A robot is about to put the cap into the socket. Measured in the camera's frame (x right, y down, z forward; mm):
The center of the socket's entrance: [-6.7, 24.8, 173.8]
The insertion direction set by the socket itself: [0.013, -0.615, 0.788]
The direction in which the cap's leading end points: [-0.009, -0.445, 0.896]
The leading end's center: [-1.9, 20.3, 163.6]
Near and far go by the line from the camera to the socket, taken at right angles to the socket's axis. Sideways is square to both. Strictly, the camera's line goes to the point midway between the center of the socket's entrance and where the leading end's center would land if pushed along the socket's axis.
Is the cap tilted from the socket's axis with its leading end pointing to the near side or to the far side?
Far side
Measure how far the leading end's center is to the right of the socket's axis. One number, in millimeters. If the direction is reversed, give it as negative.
+4.4
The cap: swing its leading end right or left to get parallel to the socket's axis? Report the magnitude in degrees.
Right, 1°
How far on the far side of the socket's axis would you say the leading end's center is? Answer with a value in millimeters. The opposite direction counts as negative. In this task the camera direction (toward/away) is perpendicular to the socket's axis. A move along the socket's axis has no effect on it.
-10.1
